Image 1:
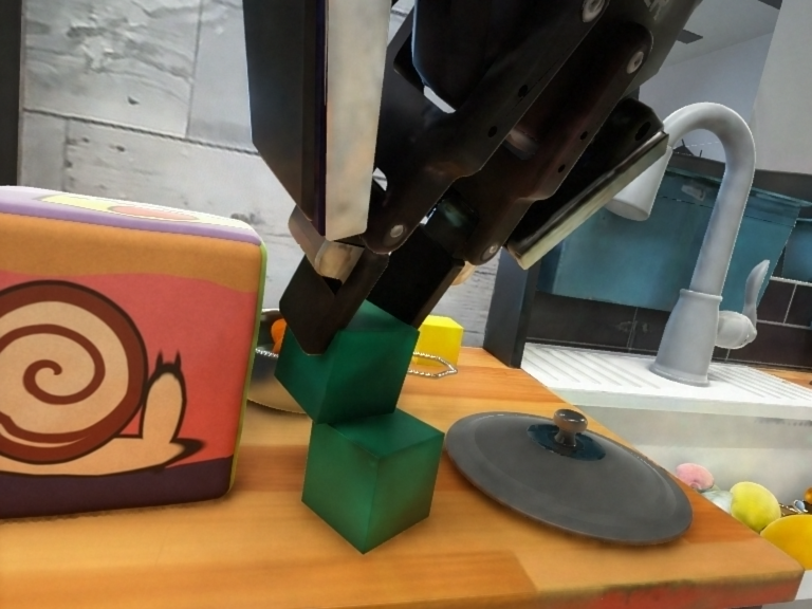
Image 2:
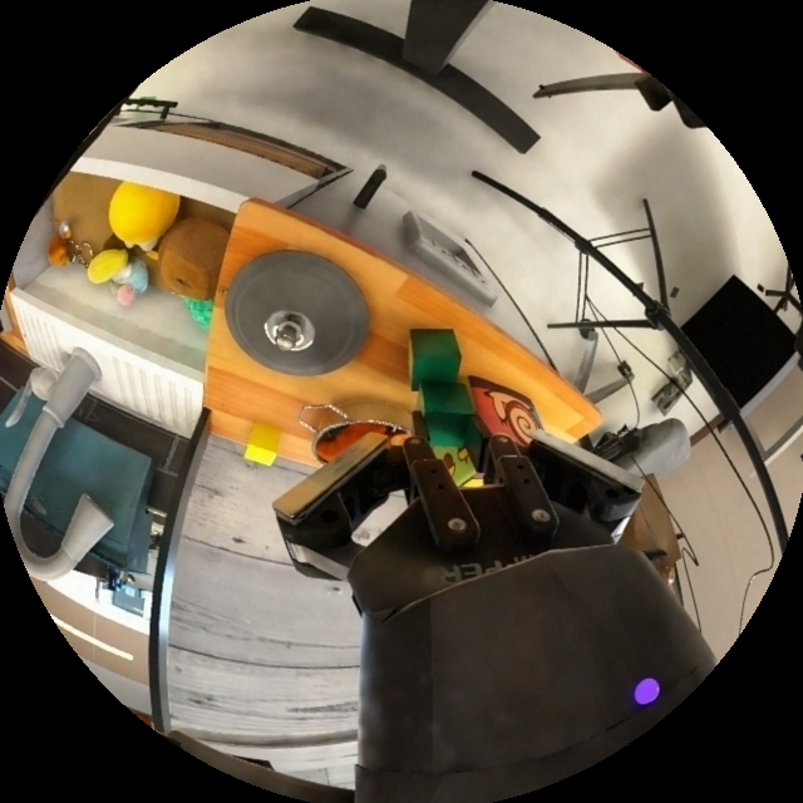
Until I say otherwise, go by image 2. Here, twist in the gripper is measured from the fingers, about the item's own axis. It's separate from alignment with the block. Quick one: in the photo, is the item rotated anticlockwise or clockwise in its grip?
It's rotated clockwise in its grip.

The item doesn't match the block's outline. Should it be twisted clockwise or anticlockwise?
anticlockwise

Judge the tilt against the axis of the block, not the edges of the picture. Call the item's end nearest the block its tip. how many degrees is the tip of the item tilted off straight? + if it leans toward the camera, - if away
-9°

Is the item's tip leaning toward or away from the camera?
It's leaning away from the camera.

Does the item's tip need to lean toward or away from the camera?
It needs to lean toward the camera.

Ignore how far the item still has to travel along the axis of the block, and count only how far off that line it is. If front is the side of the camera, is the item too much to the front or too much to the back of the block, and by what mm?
Too much to the back, 19 mm.
